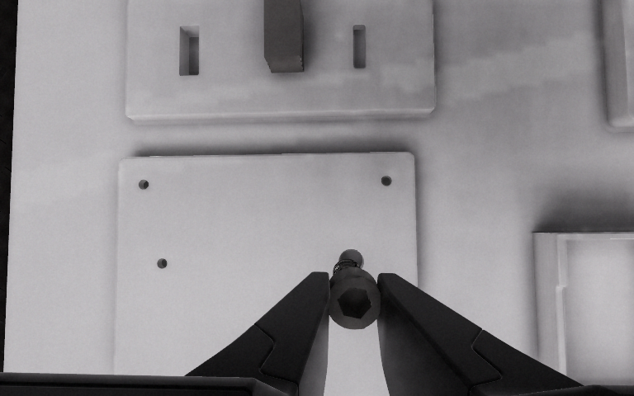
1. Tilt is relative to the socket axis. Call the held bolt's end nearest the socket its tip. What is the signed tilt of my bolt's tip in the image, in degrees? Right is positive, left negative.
-3°
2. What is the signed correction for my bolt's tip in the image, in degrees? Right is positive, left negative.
3°
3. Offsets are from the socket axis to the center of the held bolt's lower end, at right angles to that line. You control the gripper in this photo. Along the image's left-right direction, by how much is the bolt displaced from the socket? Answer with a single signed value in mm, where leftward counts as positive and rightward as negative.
+2.0 mm
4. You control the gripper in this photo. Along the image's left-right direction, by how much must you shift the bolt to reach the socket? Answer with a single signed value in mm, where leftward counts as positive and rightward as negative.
-2.0 mm
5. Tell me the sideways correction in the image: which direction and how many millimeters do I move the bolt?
Right, 2.0 mm
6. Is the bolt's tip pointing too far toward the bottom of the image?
No
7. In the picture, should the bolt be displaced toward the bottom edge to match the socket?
No
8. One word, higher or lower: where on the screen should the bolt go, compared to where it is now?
higher
